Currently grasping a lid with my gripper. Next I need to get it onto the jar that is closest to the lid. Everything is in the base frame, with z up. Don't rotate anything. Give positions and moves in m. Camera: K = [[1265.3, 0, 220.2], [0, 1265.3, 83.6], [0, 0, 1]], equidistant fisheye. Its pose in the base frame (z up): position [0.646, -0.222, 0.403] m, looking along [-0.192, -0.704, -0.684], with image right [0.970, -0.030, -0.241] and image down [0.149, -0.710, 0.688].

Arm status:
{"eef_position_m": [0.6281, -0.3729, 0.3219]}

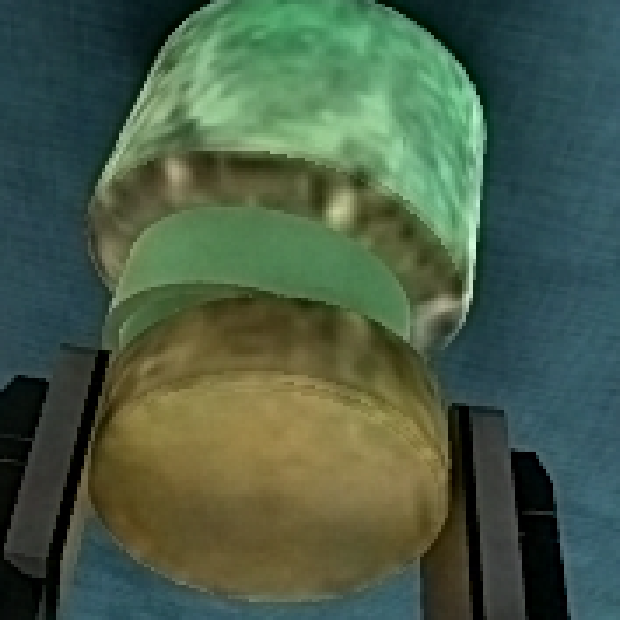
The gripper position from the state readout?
[0.6281, -0.3729, 0.3219]
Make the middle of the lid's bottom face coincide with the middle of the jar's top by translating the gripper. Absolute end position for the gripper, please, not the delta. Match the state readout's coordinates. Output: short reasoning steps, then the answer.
Now at [0.6281, -0.3729, 0.3219]
Move by [-0.0053, 0.0004, -0.0062]
x: 0.6281 - 0.0053 = 0.6228
y: -0.3729 + 0.0004 = -0.3725
z: 0.3219 - 0.0062 = 0.3157
Final answer: [0.6228, -0.3725, 0.3157]
